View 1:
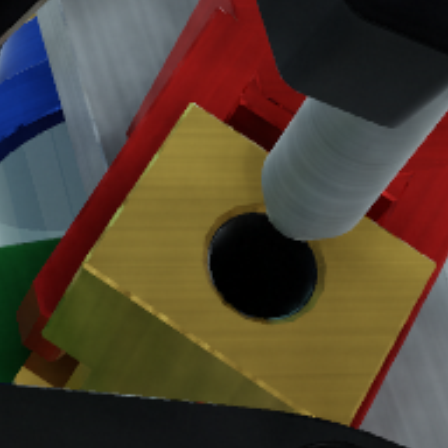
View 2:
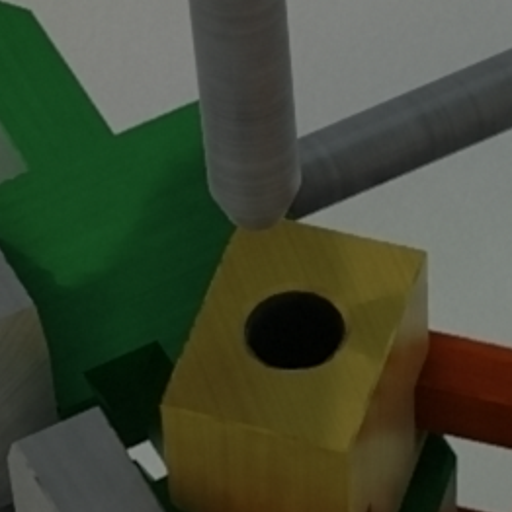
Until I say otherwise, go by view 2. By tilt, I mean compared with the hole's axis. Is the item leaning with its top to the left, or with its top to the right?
Top to the left
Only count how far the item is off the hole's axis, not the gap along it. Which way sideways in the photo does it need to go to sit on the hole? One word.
right
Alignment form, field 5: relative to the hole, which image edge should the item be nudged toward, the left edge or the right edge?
Right edge
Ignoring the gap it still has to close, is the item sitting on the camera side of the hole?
No
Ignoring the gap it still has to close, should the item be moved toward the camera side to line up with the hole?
Yes
